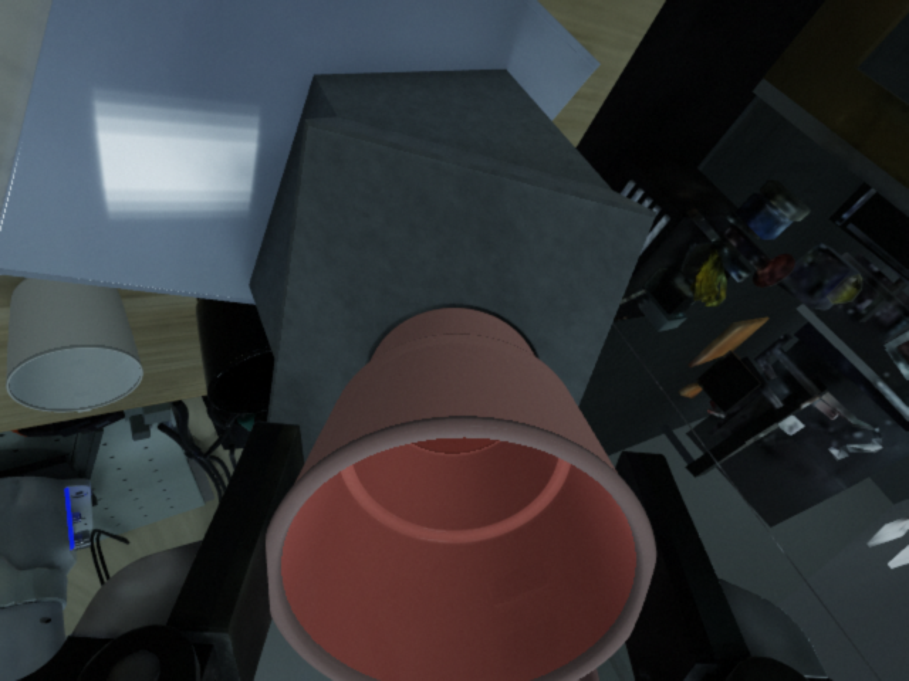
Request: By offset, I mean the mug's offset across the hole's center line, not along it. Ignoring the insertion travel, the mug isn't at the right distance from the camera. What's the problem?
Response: It's too close to the camera.
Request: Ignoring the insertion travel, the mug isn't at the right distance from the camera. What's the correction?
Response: Move it farther from the camera.
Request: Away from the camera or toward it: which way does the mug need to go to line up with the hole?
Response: away
